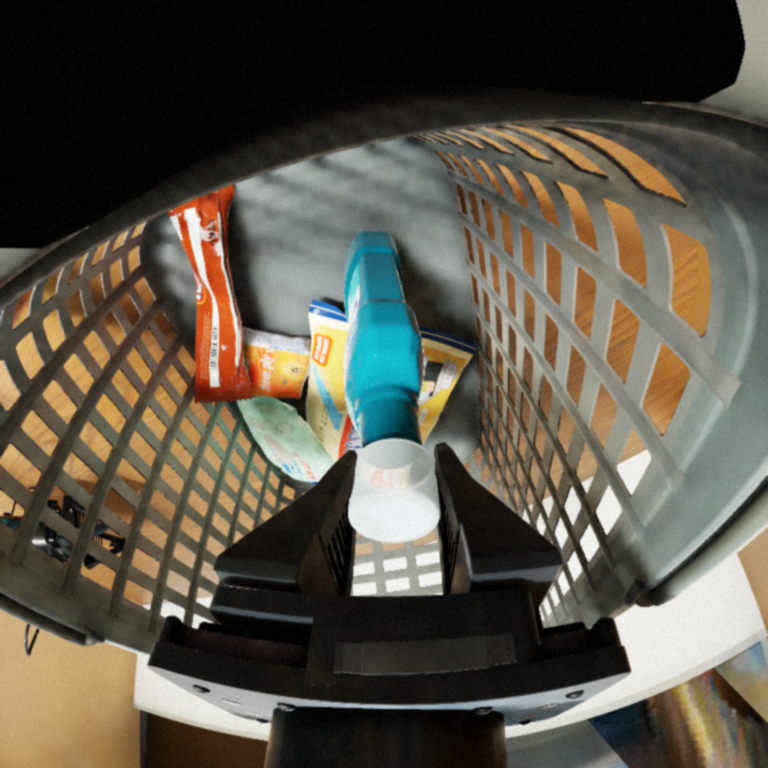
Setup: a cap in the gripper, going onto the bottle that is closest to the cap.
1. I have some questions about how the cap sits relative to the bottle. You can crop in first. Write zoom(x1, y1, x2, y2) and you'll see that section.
zoom(310, 400, 470, 560)
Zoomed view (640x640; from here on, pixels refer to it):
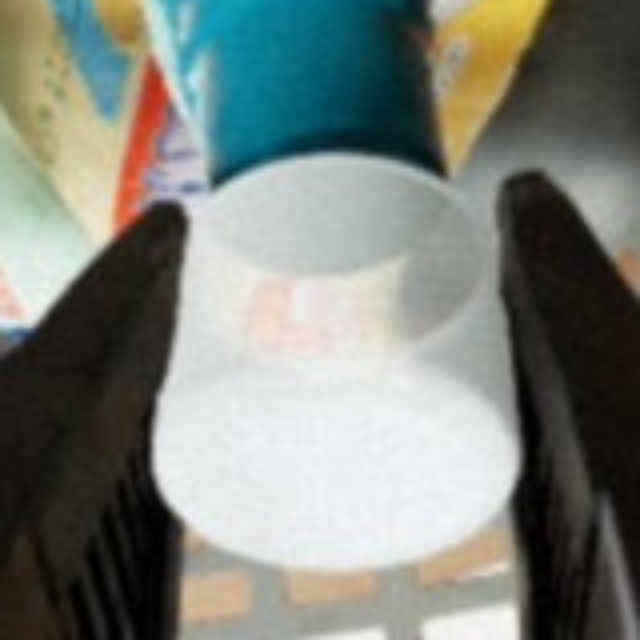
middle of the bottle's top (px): (329, 214)
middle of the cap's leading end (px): (336, 265)
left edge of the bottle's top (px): (206, 228)
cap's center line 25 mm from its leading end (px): (336, 468)
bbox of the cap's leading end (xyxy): [174, 149, 498, 365]
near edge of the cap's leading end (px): (324, 149)
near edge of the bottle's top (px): (320, 136)
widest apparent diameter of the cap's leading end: 324 px
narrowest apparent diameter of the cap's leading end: 215 px
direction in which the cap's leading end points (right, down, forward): [0.02, -0.59, 0.81]
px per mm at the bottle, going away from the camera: 5.7
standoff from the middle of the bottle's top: 6.6 mm
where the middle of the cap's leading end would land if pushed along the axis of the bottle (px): (330, 214)
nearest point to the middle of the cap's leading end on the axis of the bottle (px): (335, 266)
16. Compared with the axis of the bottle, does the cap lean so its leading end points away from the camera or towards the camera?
away
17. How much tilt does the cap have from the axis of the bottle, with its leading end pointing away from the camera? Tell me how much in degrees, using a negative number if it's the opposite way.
7
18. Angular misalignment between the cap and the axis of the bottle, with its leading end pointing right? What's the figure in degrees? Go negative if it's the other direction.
5
